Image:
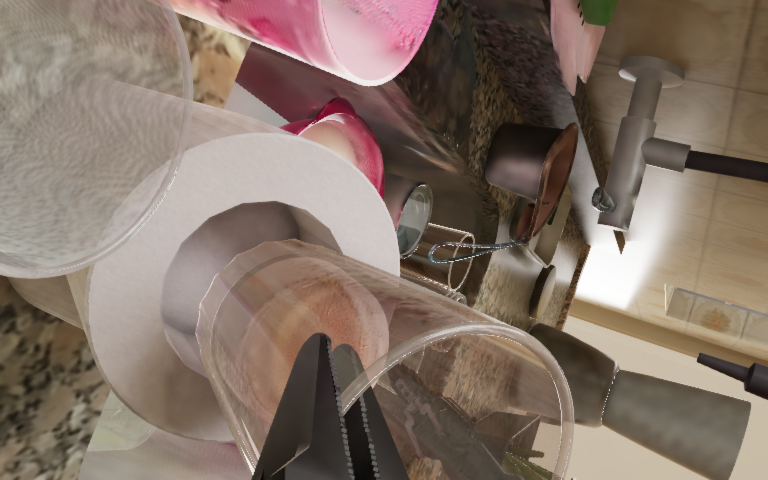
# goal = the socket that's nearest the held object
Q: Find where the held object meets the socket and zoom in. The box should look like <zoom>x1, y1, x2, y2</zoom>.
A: <zoom>70, 30, 520, 480</zoom>
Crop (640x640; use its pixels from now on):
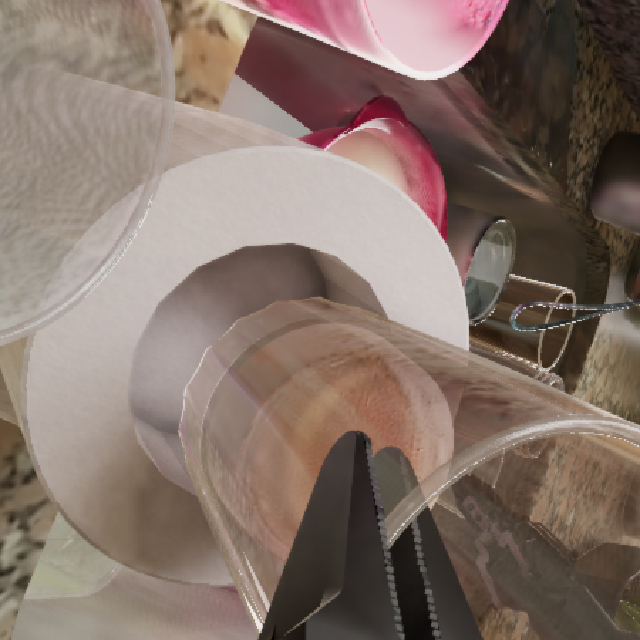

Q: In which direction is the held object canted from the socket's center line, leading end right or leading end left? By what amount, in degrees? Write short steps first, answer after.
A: Leading end at x=294, y=408
50 mm back along its center line: x=399, y=510
If it were straight, that would be at x=396, y=513
The difference has a component of 3.5 px right
At about 5.46 px/mm, that's 3.5 / 5.46 = 0.6 mm
Its rear end leans asin(0.6 / 50) = 1° that way, so its leading end points left
=> 1° left

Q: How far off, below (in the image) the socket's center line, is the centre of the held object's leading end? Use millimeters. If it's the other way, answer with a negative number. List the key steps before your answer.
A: Leading end at x=294, y=408, socket at x=269, y=377
Gap along the axis ≈ 5.4 mm
Pushed straight in, it lands at x=285, y=400
Its miss has a component of 25.1 px toward the bottom of the picture
Scale that way ≈ 4.33 px/mm
Offset = 25.1 / 4.33 = 5.8 mm
=> 5.8
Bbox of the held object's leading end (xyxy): [176, 297, 399, 516]
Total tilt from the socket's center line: 1°
